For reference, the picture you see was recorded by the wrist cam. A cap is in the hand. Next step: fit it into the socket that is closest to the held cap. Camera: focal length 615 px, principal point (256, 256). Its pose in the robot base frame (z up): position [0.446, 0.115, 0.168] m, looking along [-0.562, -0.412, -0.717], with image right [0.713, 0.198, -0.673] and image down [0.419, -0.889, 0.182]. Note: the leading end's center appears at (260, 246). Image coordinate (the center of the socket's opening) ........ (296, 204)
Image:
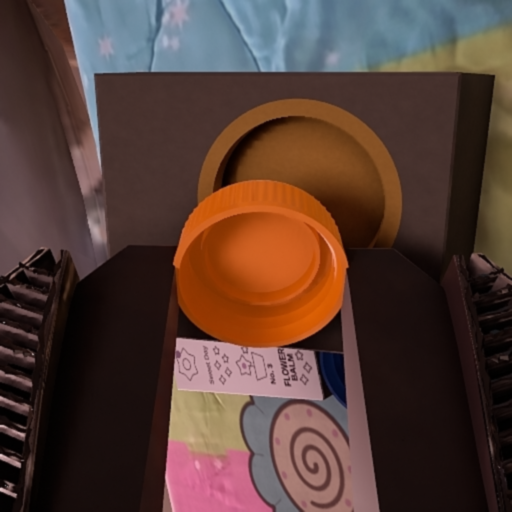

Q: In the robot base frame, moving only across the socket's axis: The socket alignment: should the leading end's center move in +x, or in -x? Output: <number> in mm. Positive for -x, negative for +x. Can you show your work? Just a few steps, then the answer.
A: Move right ≈ 4.5 mm, along [0.84, 0.22, -0.50]
Move down in the image ≈ -5.2 mm, along [0.23, -0.97, -0.04]
x: 4.5 × 0.84 + -5.2 × 0.23 = 2.6 mm
Answer: -2.6
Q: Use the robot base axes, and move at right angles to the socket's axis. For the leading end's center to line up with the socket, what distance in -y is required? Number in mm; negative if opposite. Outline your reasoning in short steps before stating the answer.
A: Move right ≈ 4.5 mm, along [0.84, 0.22, -0.50]
Move down in the image ≈ -5.2 mm, along [0.23, -0.97, -0.04]
y: 4.5 × 0.22 + -5.2 × -0.97 = 6.0 mm
Answer: -6.0
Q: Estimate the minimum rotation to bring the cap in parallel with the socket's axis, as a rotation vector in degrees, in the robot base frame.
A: [-12, -15, 8]
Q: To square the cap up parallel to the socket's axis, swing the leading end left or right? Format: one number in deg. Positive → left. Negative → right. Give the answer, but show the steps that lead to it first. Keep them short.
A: Leading end at (260, 246)
10 mm back along its center line: (260, 278)
If it were straight, that would be at (248, 262)
The difference has a component of 11.1 px right
At about 5.56 px/mm, that's 11.1 / 5.56 = 2.0 mm
Its back end leans asin(2.0 / 10) = 12° that way, so its leading end points left
Answer: -12
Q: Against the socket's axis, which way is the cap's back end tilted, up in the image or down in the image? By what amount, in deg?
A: down, 17°
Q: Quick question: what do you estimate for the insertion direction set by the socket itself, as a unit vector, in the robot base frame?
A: [-0.49, -0.08, -0.87]
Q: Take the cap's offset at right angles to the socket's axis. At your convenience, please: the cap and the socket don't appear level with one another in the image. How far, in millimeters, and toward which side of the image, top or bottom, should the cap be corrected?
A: Toward the top, 5.2 mm
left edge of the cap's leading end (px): (182, 250)
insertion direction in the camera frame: [0.22, -0.29, 0.93]
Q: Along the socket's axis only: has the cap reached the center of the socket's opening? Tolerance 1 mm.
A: no
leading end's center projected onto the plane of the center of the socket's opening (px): (274, 228)
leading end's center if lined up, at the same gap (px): (284, 221)
